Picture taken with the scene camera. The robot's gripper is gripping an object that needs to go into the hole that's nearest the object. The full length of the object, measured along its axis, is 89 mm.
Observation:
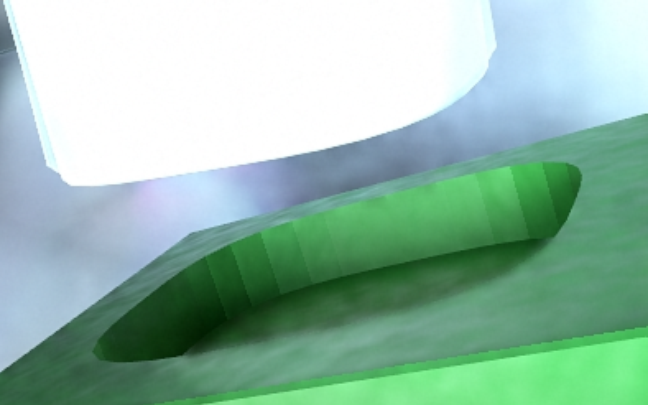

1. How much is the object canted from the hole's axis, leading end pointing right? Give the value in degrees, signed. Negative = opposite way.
-6
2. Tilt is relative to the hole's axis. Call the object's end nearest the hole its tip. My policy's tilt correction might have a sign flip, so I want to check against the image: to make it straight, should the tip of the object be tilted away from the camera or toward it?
The tip should be tilted toward the camera.
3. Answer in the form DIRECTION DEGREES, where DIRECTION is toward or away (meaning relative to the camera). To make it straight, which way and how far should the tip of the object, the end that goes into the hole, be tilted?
toward 3
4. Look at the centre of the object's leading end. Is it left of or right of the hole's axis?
Left
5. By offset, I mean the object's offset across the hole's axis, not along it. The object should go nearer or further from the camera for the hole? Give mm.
Nearer, 23.4 mm.
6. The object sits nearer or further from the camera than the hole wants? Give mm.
Further, 23.4 mm.
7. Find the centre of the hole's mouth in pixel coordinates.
(333, 255)
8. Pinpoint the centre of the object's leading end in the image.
(276, 122)
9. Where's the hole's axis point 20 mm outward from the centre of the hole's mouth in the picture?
(296, 142)
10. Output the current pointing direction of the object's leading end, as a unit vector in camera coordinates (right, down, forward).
[0.25, 0.92, 0.30]
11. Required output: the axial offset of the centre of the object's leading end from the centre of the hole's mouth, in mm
21.9 mm
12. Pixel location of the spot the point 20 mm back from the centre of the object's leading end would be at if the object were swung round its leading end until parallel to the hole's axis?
(241, 16)
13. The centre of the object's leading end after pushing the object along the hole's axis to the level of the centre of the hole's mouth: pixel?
(312, 232)
